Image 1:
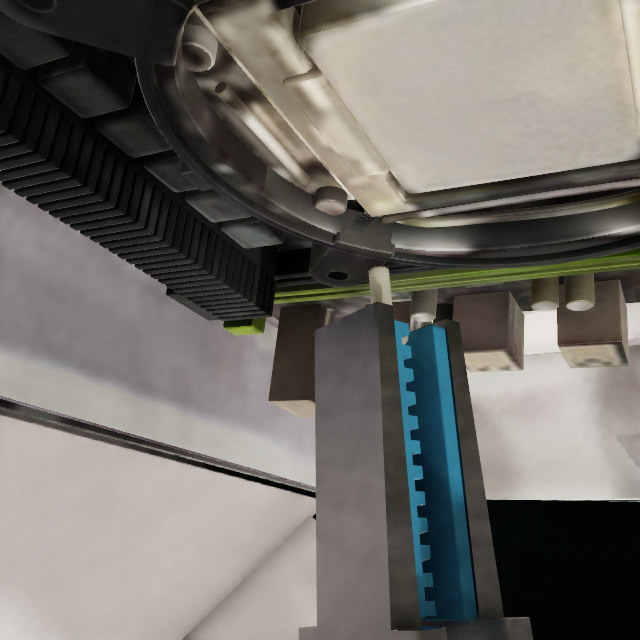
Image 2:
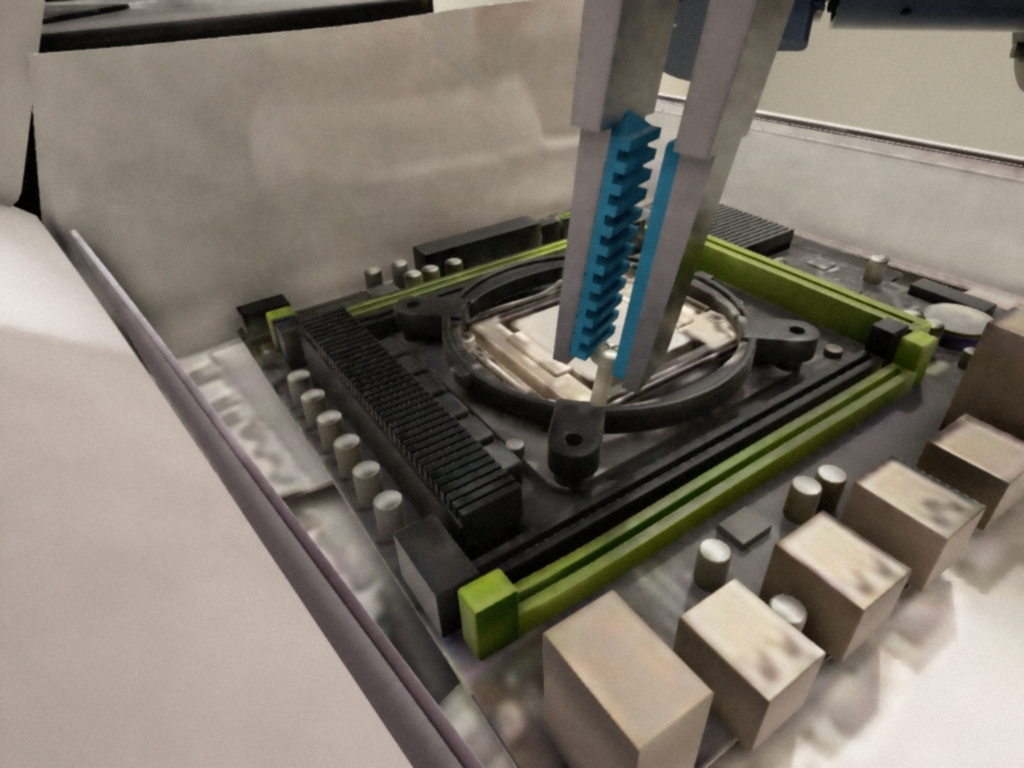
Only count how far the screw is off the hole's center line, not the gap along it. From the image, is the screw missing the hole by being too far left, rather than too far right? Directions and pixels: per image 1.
No

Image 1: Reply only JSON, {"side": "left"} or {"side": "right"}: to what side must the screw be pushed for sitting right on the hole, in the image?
{"side": "left"}

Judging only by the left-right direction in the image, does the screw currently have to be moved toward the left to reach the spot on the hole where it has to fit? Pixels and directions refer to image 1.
Yes

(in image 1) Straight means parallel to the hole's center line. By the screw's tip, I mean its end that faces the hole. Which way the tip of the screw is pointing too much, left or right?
It points too much to the left.

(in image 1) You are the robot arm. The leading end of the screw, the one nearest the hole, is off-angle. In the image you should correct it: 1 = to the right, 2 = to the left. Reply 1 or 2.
1

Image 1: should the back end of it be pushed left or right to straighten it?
left

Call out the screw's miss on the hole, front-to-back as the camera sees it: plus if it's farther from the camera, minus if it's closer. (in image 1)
-9.4 mm

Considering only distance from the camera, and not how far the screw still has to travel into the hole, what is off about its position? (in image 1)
It is too close to the camera
